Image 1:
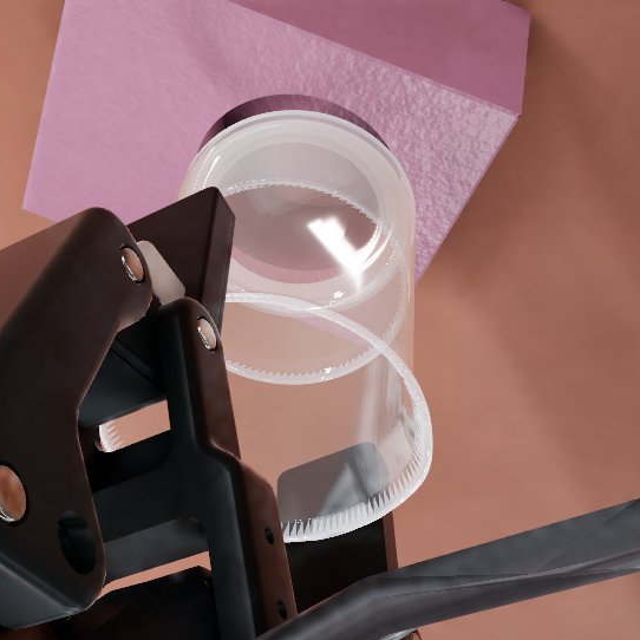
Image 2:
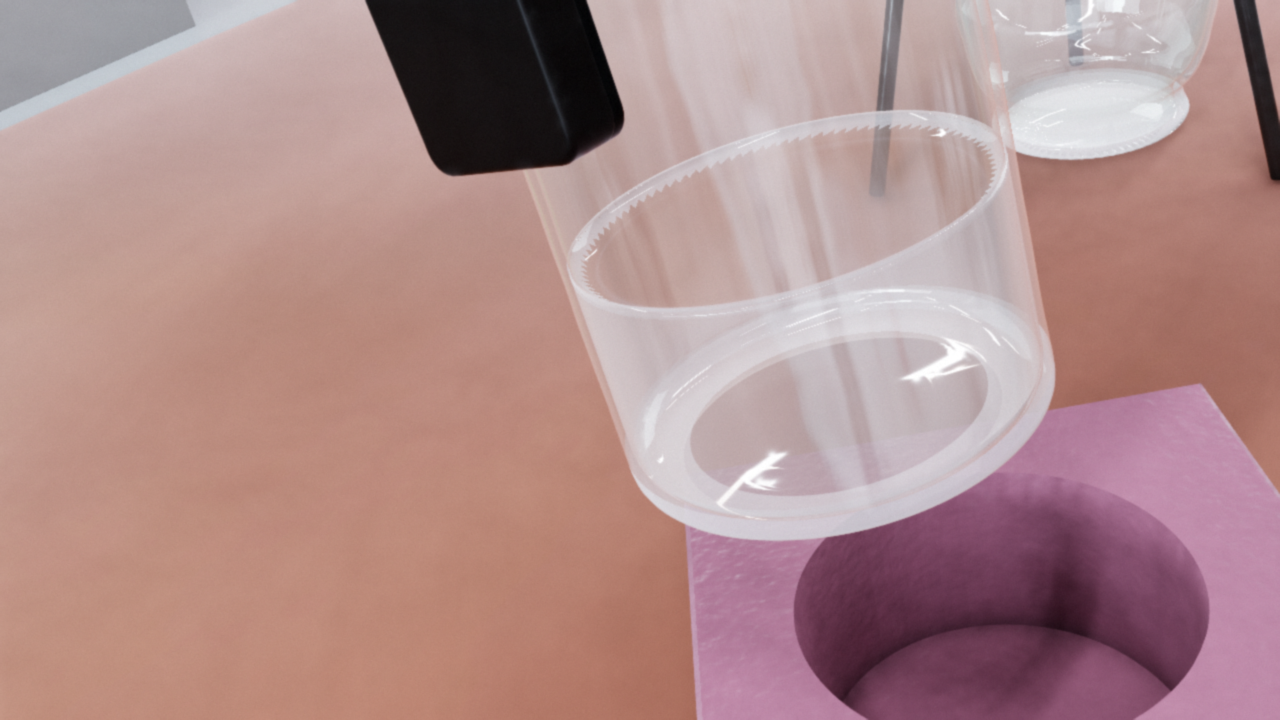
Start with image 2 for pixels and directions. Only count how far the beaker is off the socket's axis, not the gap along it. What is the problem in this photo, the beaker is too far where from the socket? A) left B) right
A
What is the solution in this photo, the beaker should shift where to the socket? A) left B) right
B
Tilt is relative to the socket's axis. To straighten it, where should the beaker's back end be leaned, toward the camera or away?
It should be leaned toward the camera.
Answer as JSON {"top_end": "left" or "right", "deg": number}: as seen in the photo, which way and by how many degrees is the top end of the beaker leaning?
{"top_end": "left", "deg": 5}
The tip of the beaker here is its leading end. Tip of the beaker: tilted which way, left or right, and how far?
5° to the right
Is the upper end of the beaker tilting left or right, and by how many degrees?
Left, 5 degrees
